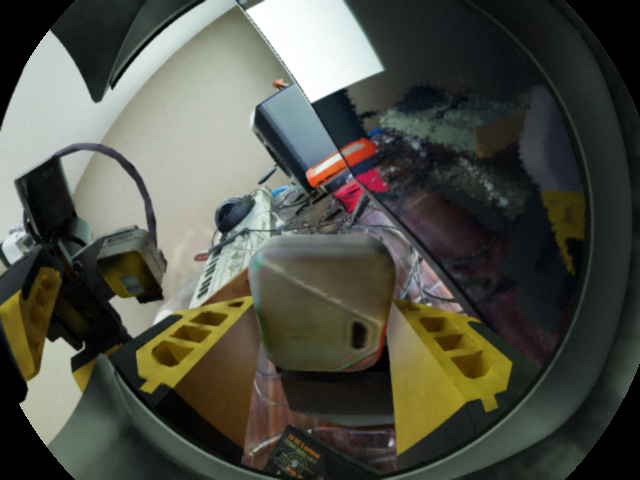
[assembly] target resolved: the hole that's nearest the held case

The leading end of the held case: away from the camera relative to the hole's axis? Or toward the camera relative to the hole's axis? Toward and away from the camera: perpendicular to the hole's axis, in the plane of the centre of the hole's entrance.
Toward
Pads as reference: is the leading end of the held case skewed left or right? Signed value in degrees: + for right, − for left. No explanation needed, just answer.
0
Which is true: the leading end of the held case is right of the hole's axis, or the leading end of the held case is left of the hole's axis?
Left
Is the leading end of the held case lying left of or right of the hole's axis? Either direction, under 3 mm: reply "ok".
Left
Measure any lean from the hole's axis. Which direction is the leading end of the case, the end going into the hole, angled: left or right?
right
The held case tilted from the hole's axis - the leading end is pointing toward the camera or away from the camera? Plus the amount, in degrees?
7 degrees toward
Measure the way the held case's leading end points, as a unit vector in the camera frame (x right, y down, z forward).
[0.01, 0.93, 0.38]
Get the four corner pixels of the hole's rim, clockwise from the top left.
(333, 344), (427, 344), (433, 369), (331, 370)
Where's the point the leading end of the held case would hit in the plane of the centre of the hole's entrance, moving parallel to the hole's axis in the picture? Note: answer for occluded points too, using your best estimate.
(322, 366)
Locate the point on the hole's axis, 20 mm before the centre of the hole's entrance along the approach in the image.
(392, 336)
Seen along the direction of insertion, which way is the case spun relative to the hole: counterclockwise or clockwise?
It's spun counterclockwise.
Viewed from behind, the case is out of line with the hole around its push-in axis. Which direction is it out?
Counterclockwise
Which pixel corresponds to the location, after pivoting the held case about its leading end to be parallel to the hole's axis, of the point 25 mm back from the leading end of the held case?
(323, 332)
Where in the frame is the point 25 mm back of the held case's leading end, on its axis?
(322, 325)
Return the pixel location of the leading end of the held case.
(322, 361)
